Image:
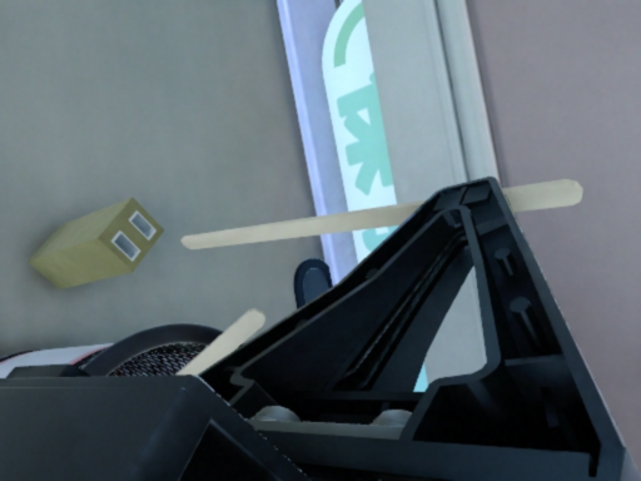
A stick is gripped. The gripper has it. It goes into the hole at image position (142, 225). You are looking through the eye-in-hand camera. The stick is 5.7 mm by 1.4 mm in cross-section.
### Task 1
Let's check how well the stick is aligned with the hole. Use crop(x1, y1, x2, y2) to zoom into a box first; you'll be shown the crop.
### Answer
crop(50, 160, 230, 340)
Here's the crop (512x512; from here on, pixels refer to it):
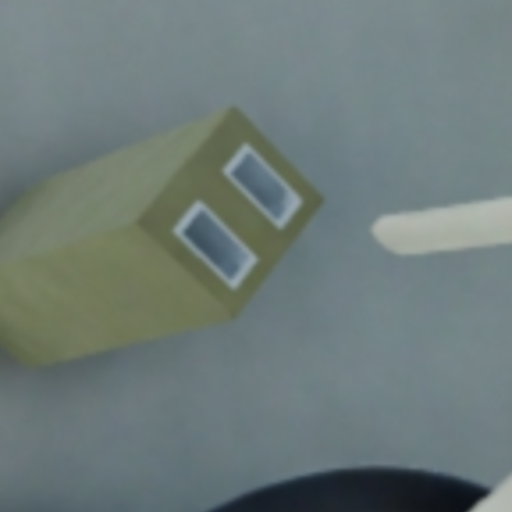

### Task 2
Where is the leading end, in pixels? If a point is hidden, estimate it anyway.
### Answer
(381, 237)

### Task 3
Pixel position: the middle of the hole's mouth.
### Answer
(263, 186)

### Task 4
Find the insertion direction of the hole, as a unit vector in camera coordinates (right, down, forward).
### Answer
[-0.78, 0.17, 0.61]

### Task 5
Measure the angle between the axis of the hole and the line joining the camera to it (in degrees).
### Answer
35 degrees

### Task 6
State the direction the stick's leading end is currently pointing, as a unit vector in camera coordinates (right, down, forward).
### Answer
[-0.72, 0.08, 0.68]

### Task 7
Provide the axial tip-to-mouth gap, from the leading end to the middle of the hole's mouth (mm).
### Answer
8.6 mm

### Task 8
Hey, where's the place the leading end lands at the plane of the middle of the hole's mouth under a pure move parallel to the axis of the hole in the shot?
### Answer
(342, 248)

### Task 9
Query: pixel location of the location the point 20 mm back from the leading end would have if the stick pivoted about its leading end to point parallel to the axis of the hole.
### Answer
(481, 210)

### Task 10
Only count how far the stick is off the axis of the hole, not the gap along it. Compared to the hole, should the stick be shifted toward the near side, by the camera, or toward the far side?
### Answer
Toward the near side, 8.8 mm.

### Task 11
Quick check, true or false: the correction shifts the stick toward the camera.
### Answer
True

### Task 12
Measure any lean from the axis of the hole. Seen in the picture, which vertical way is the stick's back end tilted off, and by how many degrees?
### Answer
Down, 4°

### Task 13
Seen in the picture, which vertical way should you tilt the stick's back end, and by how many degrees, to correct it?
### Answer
Up, 4°

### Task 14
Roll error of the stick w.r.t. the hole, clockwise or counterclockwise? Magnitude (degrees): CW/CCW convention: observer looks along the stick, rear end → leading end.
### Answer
0 degrees

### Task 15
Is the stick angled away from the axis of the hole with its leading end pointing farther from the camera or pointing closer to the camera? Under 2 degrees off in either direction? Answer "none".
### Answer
Farther

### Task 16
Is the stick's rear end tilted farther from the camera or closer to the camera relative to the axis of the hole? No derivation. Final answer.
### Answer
Closer

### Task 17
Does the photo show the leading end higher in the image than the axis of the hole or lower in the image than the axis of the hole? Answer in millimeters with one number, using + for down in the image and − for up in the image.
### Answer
10.7

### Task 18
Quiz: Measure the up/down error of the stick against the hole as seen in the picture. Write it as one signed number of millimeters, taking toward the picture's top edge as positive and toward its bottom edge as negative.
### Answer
-10.7 mm
